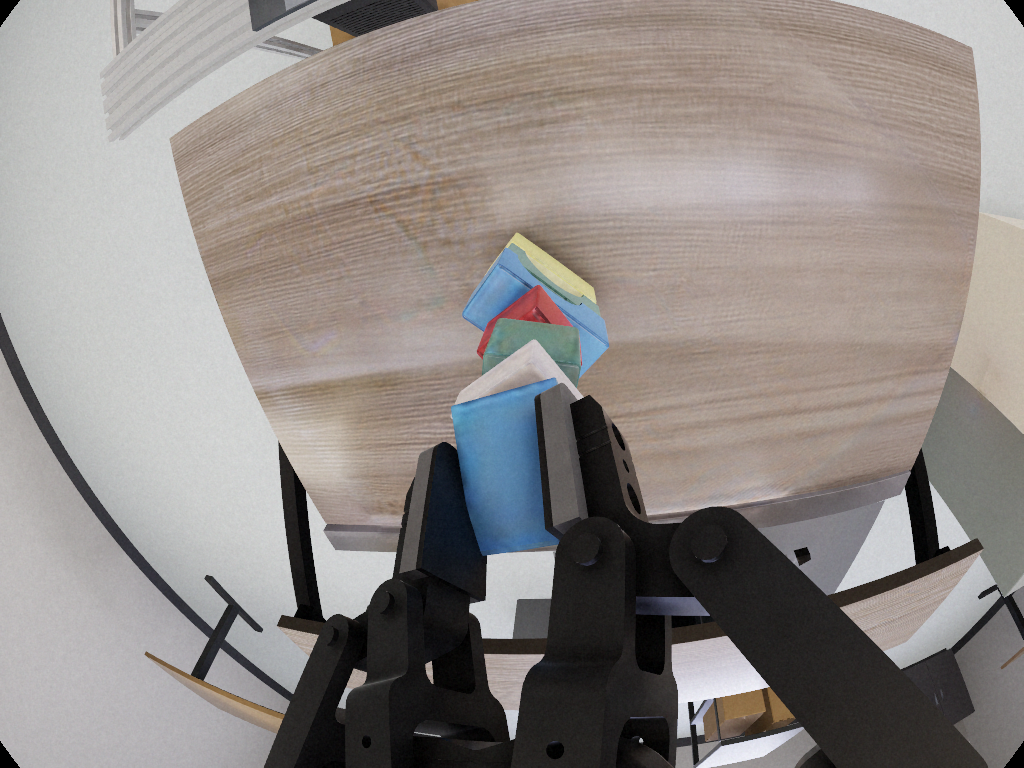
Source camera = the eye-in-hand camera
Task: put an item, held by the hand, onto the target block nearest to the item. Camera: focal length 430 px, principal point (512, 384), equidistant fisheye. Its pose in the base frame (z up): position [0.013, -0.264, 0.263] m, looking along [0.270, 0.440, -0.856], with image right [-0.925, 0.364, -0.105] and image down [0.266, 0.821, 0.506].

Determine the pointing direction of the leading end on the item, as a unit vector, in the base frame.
[0.00, 0.00, -1.00]
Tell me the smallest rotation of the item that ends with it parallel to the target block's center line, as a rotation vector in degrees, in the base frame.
[0, 0, 0]
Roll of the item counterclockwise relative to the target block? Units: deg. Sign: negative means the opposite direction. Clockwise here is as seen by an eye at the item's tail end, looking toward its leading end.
-19
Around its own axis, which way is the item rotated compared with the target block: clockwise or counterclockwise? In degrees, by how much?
clockwise, 19 degrees
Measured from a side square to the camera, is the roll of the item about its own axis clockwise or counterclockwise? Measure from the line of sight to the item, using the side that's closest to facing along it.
counterclockwise
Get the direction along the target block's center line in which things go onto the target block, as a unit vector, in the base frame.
[0.00, 0.00, -1.00]
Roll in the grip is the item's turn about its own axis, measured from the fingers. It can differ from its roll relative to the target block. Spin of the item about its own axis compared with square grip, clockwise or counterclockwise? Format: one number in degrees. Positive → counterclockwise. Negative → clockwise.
-13
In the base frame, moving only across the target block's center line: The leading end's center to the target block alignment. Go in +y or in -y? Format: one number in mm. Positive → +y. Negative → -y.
0.1
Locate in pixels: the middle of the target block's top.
(521, 426)
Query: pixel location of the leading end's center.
(521, 433)
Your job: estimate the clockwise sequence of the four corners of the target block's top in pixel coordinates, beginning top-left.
(447, 418), (531, 360), (596, 434), (512, 480)
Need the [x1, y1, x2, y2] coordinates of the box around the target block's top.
[447, 360, 596, 480]
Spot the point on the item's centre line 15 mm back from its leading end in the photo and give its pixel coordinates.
(515, 469)
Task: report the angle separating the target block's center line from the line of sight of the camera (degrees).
36 degrees
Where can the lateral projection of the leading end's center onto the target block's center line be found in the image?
(520, 433)
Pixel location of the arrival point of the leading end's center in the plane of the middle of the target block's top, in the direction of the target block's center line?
(522, 426)
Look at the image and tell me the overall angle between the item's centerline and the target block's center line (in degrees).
0 degrees
